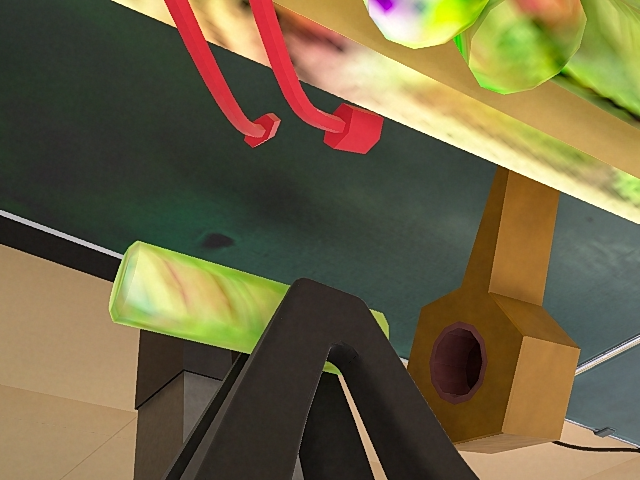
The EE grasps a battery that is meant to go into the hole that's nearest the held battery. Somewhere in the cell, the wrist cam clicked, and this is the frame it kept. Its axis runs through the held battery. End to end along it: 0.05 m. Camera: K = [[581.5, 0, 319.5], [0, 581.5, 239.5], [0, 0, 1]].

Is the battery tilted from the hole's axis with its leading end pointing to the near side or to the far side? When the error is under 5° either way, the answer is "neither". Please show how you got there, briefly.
If it were straight, the battery would be seen about 55° from end-on
It's seen about 58° from end-on
Its tail end leans 58 - 55 = 3° to the far side, so its leading end points to the near side
Answer: neither
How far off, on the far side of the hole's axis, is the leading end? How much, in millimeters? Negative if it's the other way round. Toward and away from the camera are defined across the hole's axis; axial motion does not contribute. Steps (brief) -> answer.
Leading end at (372, 345), hole at (456, 362)
Gap along the axis ≈ 25.4 mm
Pushed straight in, it lands at (467, 364)
Its miss has a component of 10.6 px to the near side
Scale that way ≈ 3.21 px/mm
Offset = 10.6 / 3.21 = 3.3 mm
Answer: -3.3
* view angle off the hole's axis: 47°
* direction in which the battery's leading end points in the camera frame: [0.86, 0.29, 0.41]
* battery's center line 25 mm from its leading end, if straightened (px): (258, 323)
